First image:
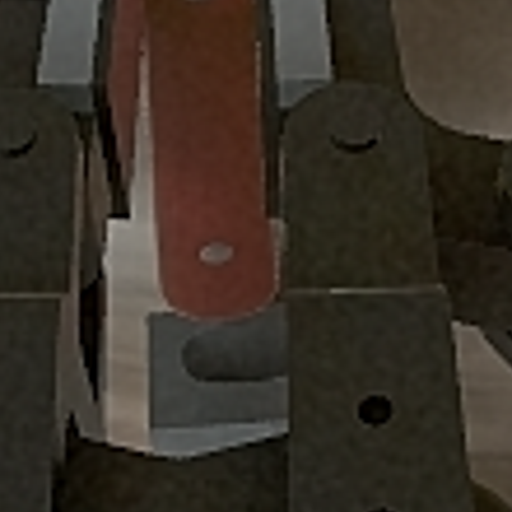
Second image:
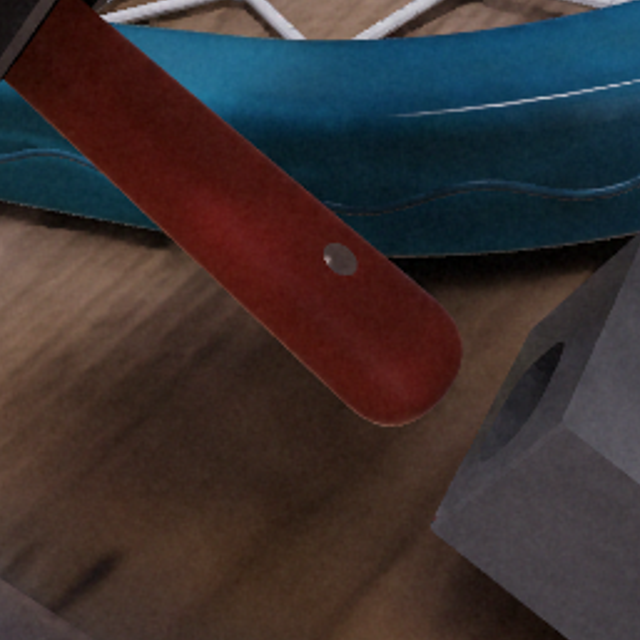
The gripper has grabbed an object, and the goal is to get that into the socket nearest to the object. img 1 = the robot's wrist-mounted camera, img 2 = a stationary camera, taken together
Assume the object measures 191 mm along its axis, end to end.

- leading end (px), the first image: (220, 305)
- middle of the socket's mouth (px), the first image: (243, 353)
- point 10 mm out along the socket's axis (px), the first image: (239, 311)
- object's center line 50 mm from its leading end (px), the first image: (203, 67)
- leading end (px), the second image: (441, 395)
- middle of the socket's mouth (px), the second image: (521, 400)
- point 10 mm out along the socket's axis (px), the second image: (449, 343)
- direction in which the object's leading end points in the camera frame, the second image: [0.74, 0.68, -0.02]
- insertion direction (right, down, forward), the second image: [0.78, 0.62, -0.06]
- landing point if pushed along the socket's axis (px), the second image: (491, 434)
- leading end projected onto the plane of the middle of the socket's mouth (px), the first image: (223, 333)

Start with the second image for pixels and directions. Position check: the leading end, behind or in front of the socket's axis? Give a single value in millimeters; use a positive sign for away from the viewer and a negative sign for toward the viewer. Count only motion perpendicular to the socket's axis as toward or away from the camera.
+1.0

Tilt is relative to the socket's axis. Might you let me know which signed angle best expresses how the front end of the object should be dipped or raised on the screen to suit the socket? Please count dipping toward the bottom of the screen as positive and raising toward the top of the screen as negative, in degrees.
-4°

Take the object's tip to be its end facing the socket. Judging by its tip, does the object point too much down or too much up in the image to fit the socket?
down
